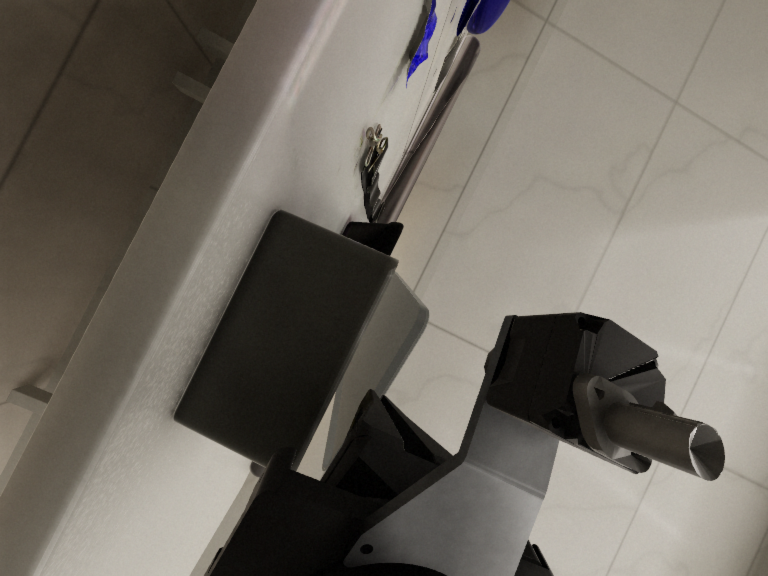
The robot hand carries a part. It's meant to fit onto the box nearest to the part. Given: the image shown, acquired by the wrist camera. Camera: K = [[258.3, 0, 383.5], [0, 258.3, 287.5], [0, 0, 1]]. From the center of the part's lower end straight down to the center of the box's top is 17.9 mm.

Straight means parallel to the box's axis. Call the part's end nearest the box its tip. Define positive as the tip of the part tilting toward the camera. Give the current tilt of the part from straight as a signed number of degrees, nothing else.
4.9
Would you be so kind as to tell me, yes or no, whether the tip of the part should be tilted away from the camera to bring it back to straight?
Yes
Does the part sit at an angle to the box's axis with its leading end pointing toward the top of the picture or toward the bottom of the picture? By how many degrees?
1.2° up
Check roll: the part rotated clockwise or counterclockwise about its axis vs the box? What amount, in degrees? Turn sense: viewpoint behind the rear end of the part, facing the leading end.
8.5° counterclockwise
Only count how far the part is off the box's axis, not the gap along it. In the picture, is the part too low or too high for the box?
It's too high in the picture.
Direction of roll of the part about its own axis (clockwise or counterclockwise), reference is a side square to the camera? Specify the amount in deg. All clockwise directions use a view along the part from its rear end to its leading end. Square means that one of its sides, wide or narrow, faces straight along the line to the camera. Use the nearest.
20.1° counterclockwise
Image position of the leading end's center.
(367, 339)
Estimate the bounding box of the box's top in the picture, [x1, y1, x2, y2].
[285, 257, 402, 493]
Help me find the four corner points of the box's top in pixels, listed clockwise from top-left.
(379, 269), (402, 257), (285, 493), (332, 366)
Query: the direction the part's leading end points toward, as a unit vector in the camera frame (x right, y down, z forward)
[-0.87, -0.47, -0.16]
